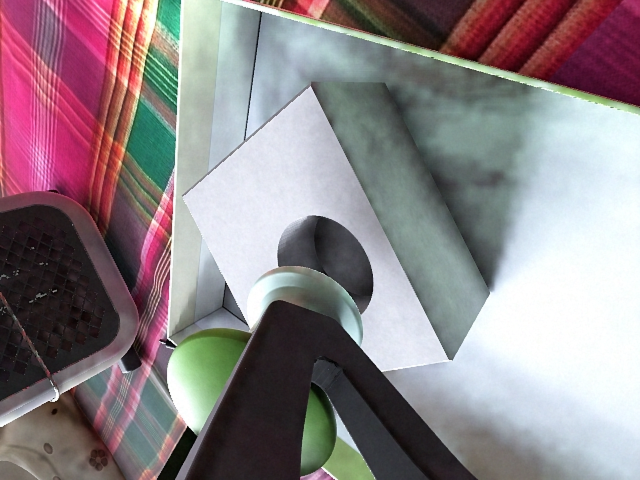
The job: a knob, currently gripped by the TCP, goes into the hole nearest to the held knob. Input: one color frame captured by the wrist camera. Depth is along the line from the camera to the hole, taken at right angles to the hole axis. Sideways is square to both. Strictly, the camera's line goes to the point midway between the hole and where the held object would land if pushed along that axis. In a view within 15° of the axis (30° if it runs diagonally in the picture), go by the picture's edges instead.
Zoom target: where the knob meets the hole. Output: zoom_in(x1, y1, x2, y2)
zoom_in(180, 130, 460, 410)
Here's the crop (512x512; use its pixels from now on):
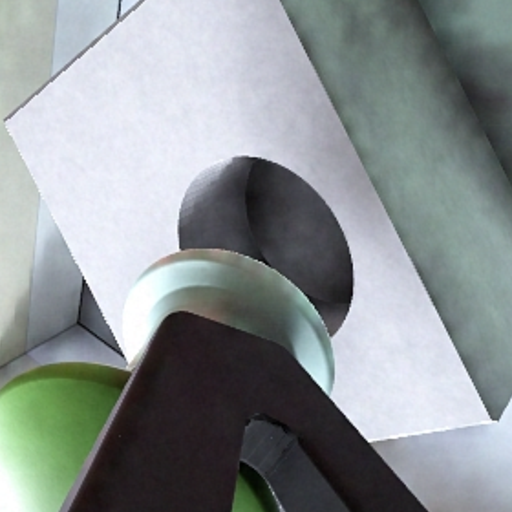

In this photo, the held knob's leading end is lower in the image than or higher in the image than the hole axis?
lower

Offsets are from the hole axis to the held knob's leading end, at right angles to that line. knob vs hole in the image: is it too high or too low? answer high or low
low

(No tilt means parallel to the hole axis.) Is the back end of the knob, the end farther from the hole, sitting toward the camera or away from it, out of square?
Toward the camera

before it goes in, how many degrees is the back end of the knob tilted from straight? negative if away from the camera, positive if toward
+7.8°

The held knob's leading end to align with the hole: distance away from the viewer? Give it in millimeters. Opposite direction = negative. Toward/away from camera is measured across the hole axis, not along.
0

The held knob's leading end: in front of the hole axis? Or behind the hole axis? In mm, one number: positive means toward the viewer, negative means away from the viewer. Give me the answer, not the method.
0

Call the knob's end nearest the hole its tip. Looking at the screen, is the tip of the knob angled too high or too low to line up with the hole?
Too high

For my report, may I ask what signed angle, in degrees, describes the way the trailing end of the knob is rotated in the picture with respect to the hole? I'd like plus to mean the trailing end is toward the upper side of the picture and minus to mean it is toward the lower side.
-12.8°

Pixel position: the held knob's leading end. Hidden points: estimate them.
[227, 345]

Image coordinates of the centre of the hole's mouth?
[259, 258]

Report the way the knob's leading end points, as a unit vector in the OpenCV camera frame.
[0.34, -0.40, 0.85]

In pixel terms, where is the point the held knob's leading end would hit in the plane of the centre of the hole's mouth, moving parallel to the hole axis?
[289, 297]

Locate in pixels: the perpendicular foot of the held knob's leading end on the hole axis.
[194, 300]
